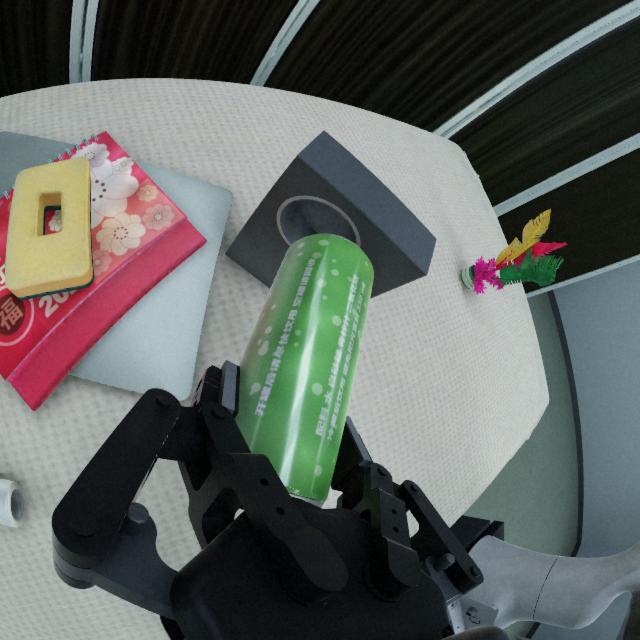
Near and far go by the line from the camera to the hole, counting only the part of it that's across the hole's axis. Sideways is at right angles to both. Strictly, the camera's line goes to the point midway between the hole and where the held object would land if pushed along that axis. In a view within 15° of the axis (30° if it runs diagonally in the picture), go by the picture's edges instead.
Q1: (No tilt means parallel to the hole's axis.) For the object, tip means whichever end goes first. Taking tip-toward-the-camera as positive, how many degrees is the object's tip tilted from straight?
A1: -7 degrees
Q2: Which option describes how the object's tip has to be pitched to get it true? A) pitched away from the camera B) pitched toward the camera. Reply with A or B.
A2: B
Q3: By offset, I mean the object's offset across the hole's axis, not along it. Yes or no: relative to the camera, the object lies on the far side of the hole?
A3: No
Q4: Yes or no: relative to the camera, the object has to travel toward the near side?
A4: No
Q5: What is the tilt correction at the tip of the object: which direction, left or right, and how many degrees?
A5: Right, 8°
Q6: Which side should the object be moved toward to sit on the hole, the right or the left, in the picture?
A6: left
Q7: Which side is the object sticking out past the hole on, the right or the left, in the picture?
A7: right
